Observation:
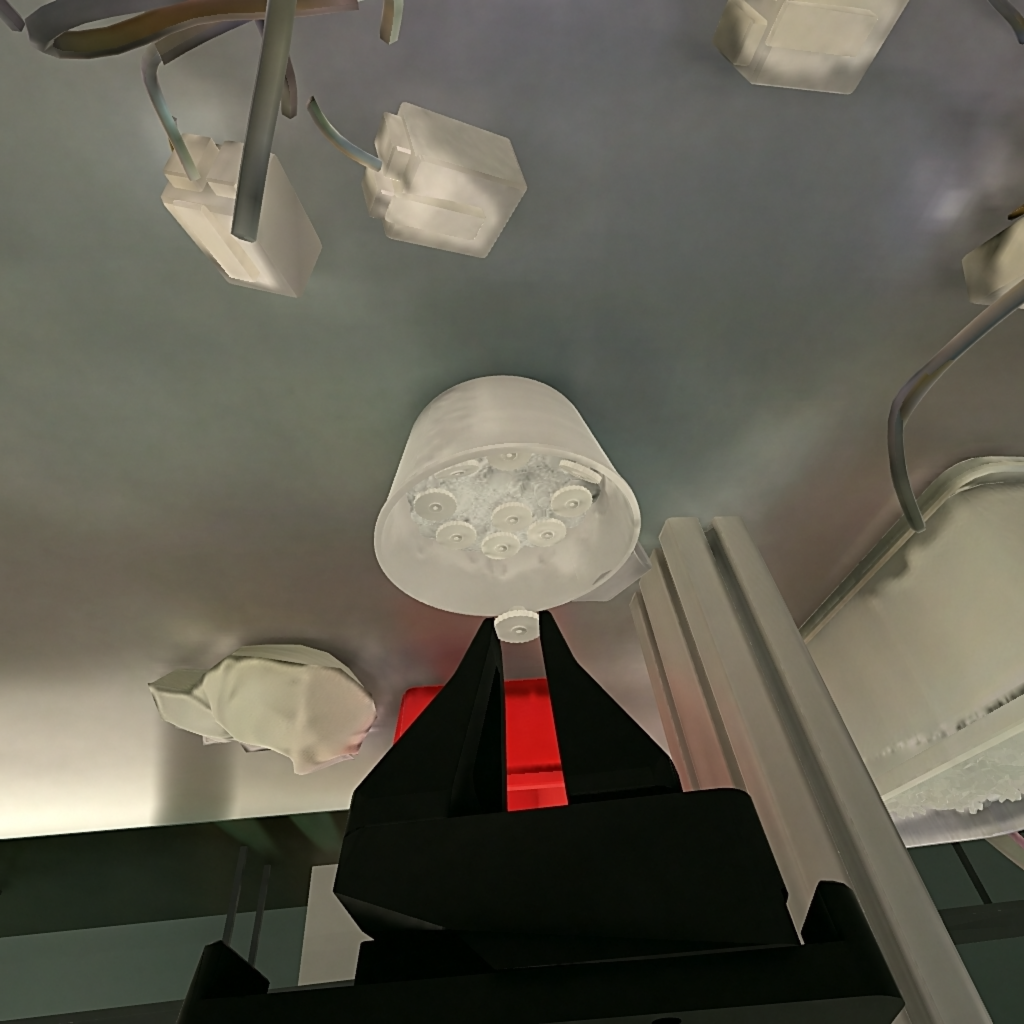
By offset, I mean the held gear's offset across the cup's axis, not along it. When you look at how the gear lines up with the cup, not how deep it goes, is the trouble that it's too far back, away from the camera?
No
